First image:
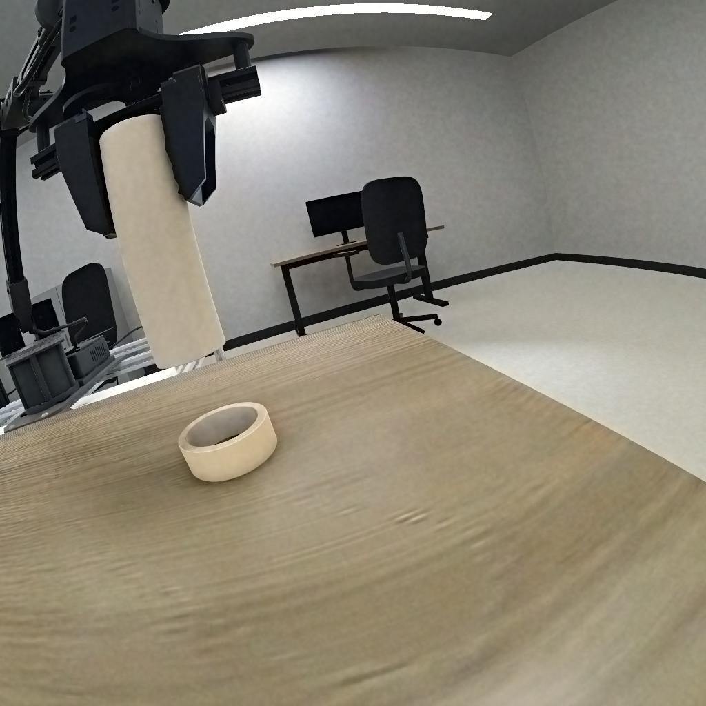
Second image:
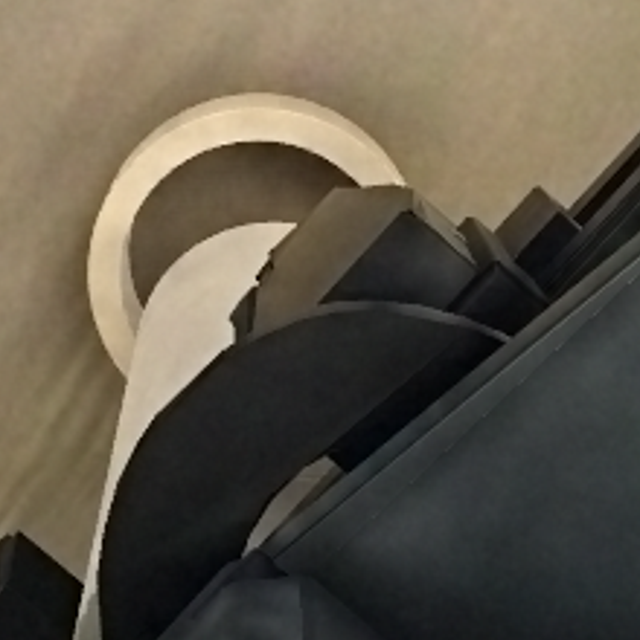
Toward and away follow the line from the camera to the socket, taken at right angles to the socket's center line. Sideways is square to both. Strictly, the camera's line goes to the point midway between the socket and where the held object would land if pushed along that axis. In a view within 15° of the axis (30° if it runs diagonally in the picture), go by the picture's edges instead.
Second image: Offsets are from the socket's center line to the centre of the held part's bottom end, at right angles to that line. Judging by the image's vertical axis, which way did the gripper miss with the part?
Down

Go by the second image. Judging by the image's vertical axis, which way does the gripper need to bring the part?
Up

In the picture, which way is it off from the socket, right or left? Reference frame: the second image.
right
